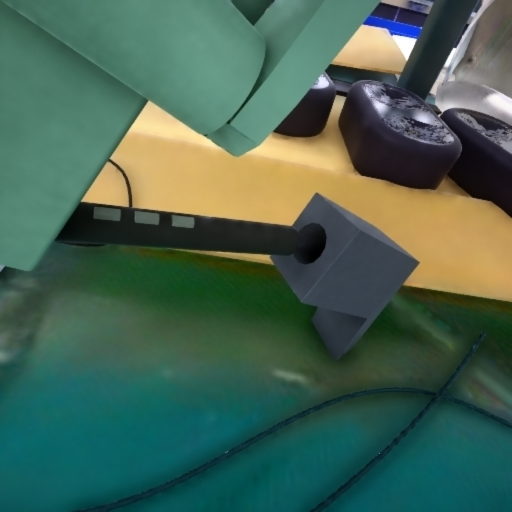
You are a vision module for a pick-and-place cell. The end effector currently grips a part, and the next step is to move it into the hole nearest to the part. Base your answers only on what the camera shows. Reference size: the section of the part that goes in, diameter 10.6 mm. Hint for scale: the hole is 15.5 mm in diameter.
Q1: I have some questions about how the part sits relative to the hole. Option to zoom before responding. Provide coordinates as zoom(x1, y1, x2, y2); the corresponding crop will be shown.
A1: zoom(180, 140, 340, 300)
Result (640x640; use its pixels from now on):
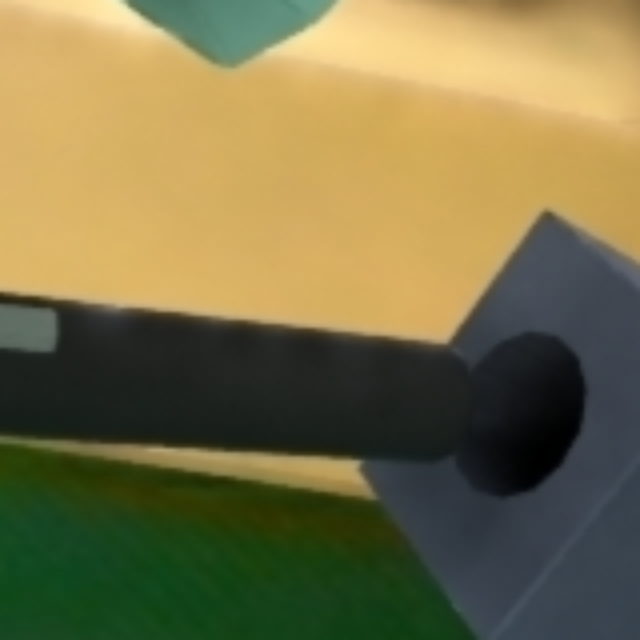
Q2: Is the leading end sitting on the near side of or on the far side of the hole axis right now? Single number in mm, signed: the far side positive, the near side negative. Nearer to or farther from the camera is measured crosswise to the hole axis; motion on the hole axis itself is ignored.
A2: 0.7
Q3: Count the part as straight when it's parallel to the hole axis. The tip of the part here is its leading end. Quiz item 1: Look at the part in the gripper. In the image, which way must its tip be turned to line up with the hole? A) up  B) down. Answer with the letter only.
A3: B
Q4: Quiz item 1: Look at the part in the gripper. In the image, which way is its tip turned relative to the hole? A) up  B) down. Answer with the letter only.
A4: A
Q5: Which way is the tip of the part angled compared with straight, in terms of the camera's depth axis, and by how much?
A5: Toward the camera, 9°
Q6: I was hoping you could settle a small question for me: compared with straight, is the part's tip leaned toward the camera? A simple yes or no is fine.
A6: Yes
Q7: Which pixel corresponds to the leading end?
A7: x=447, y=404
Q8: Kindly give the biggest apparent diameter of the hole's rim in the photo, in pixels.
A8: 174 px
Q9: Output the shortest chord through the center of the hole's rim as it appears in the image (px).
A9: 123 px
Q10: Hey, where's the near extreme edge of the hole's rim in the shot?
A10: x=577, y=439
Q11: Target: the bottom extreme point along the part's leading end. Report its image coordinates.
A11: x=435, y=463
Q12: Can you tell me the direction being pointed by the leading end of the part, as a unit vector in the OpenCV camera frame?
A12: [0.89, 0.05, 0.46]
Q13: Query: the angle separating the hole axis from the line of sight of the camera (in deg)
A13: 44°
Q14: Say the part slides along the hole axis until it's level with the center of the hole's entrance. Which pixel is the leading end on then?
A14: x=503, y=427
